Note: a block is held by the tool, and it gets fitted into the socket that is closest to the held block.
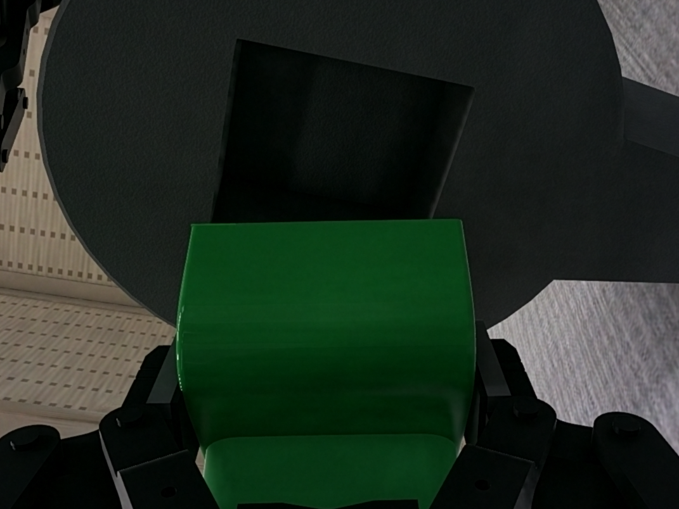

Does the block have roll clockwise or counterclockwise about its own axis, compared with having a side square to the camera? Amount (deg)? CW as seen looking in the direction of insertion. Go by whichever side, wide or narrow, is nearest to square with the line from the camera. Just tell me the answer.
Counterclockwise, 2°
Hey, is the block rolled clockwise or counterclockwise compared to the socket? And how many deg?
Counterclockwise, 13°
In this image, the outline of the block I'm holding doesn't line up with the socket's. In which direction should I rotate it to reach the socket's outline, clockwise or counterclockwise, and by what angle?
Clockwise, 13°.
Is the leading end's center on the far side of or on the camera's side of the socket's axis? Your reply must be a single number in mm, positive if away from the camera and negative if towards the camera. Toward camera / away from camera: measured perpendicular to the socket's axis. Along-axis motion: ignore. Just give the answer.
20.5
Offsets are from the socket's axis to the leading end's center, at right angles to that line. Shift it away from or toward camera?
Toward
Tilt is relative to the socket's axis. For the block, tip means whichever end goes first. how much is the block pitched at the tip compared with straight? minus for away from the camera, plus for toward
+13°
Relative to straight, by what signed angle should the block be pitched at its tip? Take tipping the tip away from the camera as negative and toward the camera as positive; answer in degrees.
-13°
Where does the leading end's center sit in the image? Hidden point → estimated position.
(330, 302)
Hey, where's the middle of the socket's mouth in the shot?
(334, 167)
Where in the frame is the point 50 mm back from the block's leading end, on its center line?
(329, 486)
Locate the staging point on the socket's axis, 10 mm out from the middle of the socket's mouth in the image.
(333, 186)
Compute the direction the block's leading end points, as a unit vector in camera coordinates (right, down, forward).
[-0.02, -0.75, 0.66]
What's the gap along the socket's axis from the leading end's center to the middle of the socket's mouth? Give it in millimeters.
34.7 mm
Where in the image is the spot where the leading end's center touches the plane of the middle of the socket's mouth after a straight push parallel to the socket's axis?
(331, 226)
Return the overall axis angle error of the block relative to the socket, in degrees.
13°
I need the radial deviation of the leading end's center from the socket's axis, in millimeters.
20.5 mm
